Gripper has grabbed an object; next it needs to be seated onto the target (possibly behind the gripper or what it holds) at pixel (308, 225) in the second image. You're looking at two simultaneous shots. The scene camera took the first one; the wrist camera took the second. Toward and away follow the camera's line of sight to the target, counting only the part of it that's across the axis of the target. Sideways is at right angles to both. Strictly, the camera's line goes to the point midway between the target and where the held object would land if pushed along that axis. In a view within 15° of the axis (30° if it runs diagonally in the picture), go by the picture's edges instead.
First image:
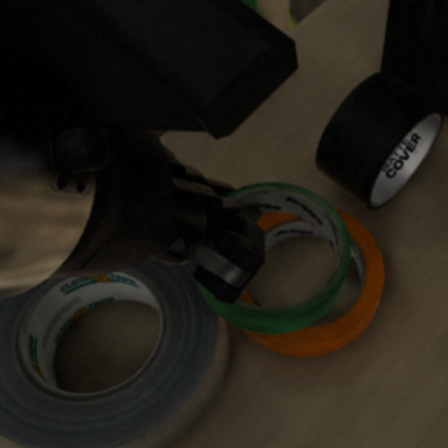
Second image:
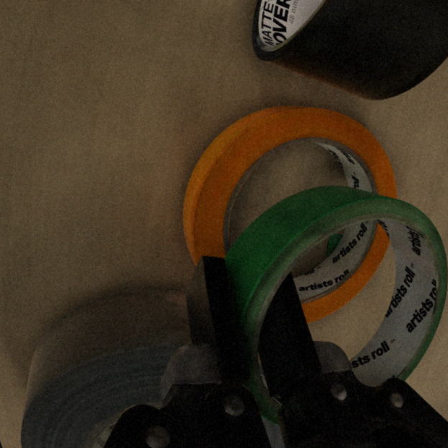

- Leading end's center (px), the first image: [273, 265]
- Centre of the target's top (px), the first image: [305, 269]
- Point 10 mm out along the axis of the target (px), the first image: [305, 263]
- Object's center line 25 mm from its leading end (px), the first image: [273, 246]
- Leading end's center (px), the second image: [322, 300]
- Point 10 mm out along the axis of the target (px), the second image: [319, 232]
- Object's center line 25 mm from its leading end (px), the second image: [361, 328]
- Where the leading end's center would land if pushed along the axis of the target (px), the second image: [285, 267]
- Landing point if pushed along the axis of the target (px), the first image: [276, 285]
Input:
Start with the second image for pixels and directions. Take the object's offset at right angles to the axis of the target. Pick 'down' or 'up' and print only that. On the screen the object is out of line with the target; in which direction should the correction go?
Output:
up
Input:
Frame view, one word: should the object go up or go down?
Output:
up
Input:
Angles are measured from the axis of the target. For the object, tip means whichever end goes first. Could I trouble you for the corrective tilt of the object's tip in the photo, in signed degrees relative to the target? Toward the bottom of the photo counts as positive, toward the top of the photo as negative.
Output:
-3°
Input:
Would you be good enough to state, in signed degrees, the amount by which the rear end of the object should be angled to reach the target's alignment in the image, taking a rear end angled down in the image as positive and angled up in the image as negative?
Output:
+3°
